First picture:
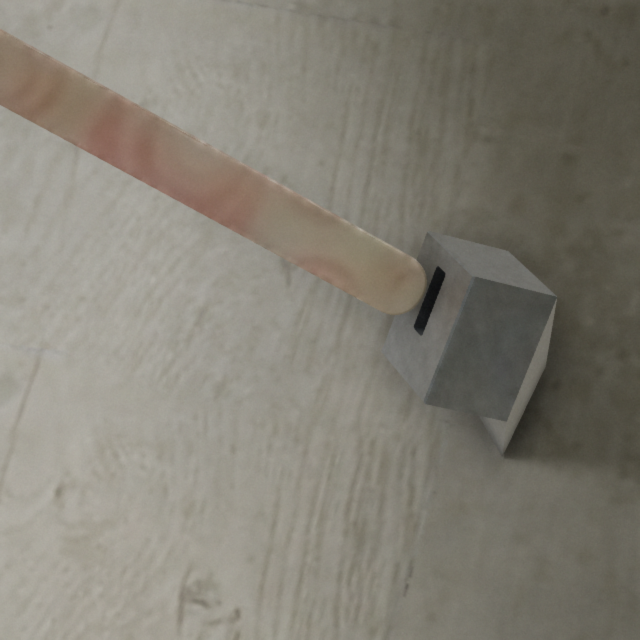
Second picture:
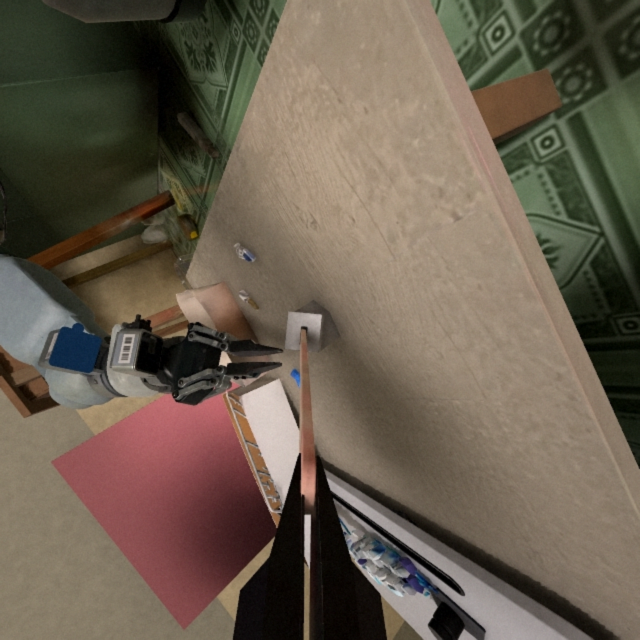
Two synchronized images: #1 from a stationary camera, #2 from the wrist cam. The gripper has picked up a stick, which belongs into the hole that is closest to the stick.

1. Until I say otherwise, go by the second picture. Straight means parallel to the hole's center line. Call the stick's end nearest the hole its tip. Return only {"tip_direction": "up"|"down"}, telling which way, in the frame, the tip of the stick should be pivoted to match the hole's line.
{"tip_direction": "down"}

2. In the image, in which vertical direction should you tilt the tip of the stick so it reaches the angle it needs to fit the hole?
Down

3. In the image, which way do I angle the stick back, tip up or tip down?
Tip down

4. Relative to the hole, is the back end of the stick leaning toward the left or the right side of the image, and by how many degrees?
Toward the right side, 8 degrees

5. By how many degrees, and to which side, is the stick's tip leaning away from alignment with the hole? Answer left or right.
8 degrees, left
